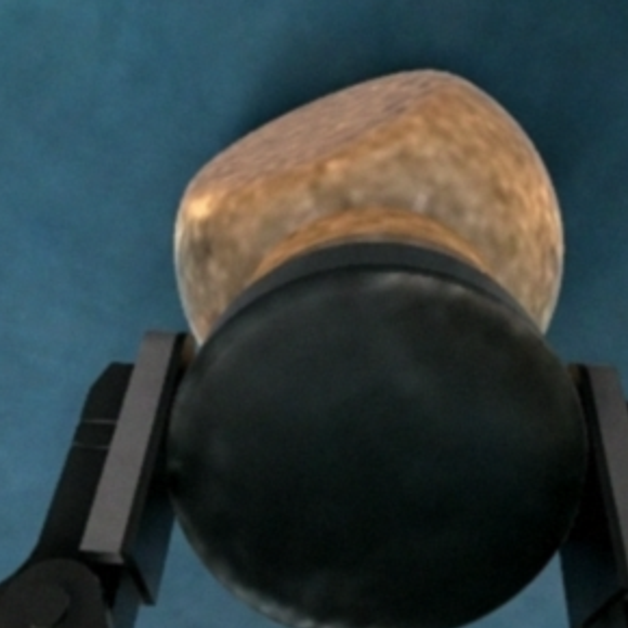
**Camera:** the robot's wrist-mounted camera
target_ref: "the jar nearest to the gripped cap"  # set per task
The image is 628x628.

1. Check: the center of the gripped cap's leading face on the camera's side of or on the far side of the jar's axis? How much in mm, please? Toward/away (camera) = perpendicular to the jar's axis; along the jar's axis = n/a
far side, 5 mm
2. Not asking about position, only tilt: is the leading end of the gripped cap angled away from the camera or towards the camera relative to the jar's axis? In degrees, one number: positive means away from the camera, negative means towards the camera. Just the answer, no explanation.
+10
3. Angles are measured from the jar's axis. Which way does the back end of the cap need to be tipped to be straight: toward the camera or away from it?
The back end needs to be tipped away from the camera.
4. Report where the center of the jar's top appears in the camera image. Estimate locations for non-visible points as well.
(376, 370)
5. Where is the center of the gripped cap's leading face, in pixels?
(374, 423)
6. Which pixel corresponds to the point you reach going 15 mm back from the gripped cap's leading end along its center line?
(376, 469)
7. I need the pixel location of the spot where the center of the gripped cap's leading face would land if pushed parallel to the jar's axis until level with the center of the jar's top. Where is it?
(372, 392)
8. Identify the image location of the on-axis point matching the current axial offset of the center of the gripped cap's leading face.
(377, 399)
